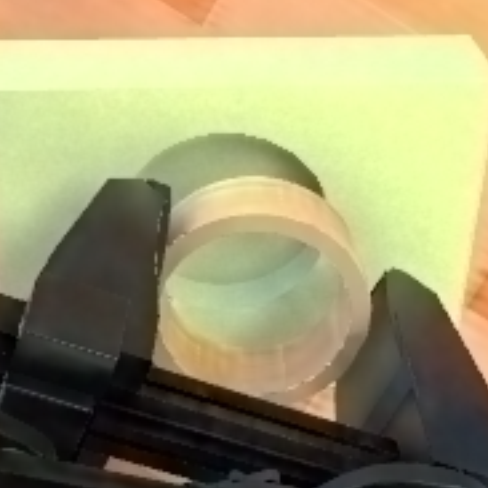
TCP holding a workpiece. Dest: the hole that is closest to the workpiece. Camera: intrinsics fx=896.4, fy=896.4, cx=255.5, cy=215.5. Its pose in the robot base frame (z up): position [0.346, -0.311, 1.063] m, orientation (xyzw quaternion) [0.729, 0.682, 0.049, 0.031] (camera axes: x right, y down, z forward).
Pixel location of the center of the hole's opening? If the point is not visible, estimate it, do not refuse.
(225, 226)
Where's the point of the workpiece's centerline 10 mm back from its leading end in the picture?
(254, 302)
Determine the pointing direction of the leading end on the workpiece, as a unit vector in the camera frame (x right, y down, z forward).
[-0.03, -0.44, 0.90]
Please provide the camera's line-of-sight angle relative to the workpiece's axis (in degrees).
30.1
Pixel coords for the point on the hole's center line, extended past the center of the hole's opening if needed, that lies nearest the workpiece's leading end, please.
(227, 265)
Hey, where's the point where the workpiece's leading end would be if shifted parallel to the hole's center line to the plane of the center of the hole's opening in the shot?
(249, 236)
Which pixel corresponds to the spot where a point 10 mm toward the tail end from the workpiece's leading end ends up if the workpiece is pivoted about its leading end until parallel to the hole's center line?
(255, 307)
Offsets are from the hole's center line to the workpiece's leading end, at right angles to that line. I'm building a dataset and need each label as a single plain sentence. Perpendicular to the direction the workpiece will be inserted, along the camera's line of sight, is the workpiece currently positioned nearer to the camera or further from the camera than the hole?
It is positioned further from the camera.
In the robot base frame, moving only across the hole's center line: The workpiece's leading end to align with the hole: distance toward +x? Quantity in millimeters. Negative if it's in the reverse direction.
-2.3
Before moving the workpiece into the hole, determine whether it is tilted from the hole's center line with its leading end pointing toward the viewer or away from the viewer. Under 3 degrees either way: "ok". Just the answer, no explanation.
Away
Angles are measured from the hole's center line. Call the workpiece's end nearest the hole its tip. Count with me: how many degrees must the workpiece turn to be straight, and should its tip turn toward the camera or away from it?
5.8 degrees, toward the camera.
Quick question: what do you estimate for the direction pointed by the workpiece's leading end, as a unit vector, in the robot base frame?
[-0.34, 0.02, -0.94]
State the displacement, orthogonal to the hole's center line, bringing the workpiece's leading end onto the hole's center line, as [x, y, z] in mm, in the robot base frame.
[-2.3, -4.7, 1.1]
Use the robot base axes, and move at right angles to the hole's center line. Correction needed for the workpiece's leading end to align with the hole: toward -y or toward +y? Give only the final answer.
-y
